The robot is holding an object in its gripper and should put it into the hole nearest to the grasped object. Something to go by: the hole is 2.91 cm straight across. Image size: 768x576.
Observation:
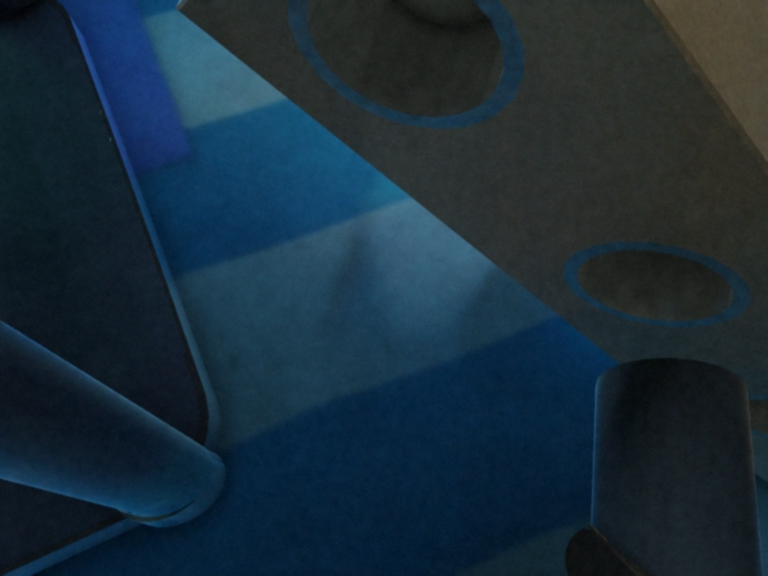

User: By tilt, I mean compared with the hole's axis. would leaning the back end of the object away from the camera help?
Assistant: yes
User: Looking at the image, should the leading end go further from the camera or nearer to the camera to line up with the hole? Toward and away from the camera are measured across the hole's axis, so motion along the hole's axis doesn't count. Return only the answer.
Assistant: nearer
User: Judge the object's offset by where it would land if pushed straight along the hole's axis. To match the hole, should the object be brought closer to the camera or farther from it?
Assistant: Closer
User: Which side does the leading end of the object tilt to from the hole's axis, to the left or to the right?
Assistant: left
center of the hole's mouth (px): (651, 288)
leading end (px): (668, 389)
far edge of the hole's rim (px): (647, 318)
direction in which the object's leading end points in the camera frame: [0.19, -0.84, 0.50]
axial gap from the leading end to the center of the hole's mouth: 18.4 mm
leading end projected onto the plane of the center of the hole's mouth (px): (683, 305)
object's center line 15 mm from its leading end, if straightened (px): (655, 465)
